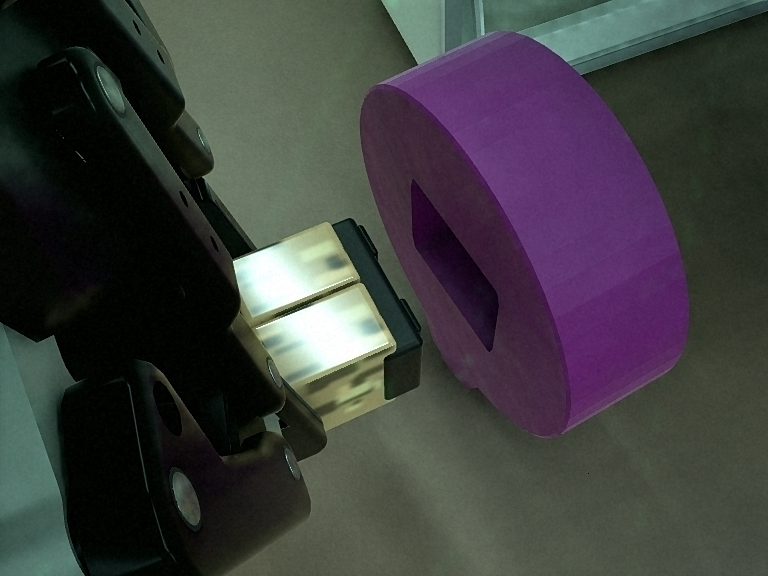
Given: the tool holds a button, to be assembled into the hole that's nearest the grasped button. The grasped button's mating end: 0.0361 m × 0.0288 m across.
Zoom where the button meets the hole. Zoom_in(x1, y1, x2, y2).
zoom_in(240, 70, 640, 470)
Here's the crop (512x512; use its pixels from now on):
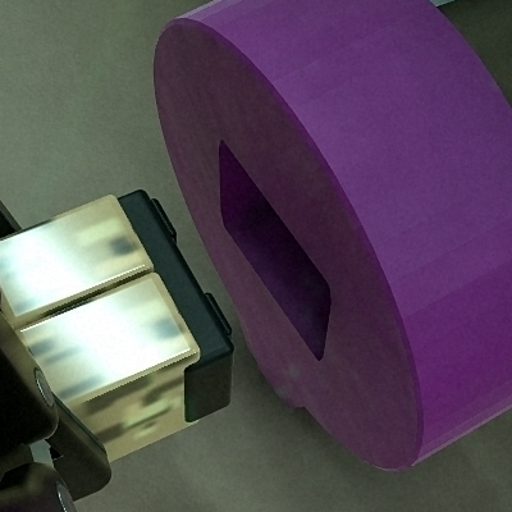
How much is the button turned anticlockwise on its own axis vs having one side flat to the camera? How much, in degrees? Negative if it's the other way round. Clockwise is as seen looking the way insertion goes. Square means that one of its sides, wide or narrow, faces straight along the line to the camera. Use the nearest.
27
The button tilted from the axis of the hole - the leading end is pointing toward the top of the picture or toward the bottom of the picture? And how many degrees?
4° down
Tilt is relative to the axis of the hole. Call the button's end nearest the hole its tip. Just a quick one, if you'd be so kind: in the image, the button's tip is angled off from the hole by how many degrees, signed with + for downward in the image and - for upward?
+4°
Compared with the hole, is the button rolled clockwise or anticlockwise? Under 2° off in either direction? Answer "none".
none
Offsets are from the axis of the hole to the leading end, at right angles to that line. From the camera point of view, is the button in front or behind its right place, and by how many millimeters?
In front, 3.0 mm
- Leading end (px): [194, 293]
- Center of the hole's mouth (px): [271, 252]
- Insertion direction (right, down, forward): [0.87, -0.45, 0.21]
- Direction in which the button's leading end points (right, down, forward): [0.90, -0.38, 0.21]
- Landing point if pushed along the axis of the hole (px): [275, 251]
